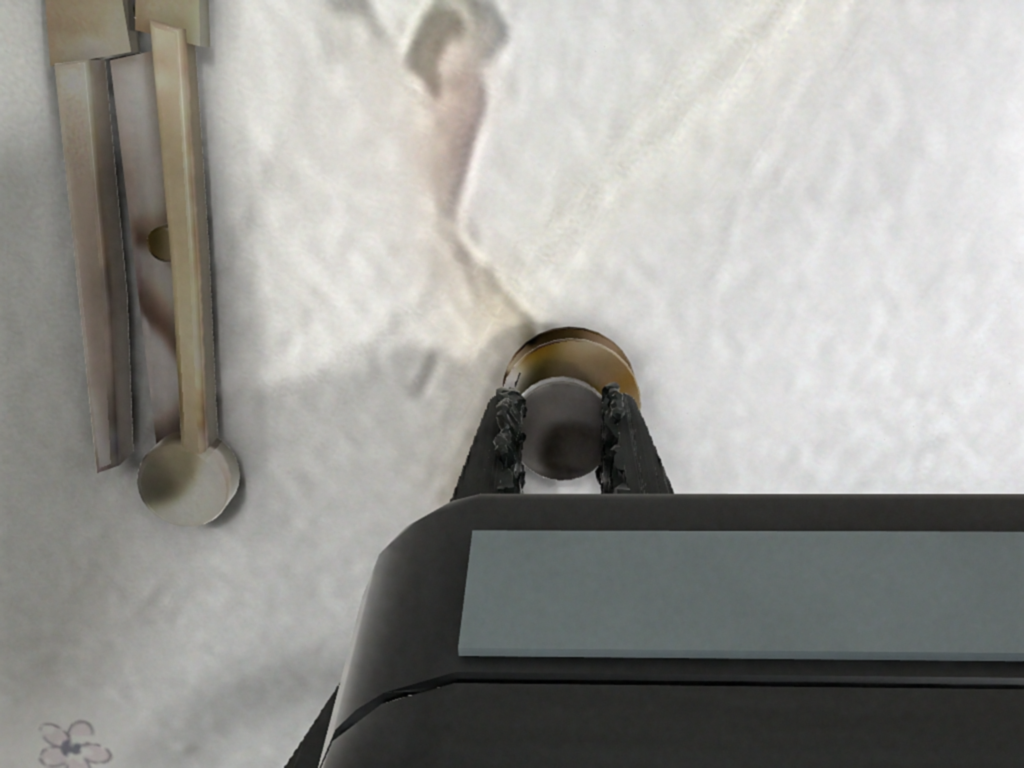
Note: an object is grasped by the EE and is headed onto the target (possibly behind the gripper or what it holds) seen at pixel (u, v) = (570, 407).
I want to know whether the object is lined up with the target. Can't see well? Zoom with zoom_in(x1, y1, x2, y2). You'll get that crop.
zoom_in(460, 270, 740, 550)
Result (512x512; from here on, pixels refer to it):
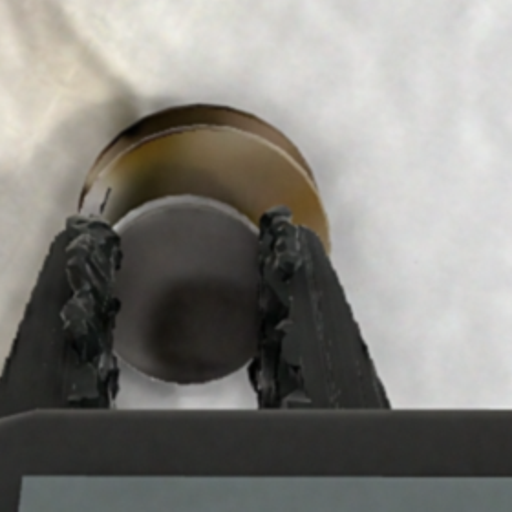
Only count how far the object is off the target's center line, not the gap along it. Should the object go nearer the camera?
Yes
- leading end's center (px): (184, 283)
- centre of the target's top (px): (202, 251)
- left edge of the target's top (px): (74, 261)
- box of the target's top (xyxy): [75, 128, 330, 368]
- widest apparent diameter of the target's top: 257 px
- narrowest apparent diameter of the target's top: 240 px
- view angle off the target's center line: 20.2°
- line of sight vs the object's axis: 16.2°
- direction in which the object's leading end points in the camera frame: [0.04, -0.24, 0.97]
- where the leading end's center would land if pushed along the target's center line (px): (184, 278)
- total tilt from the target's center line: 5.1°
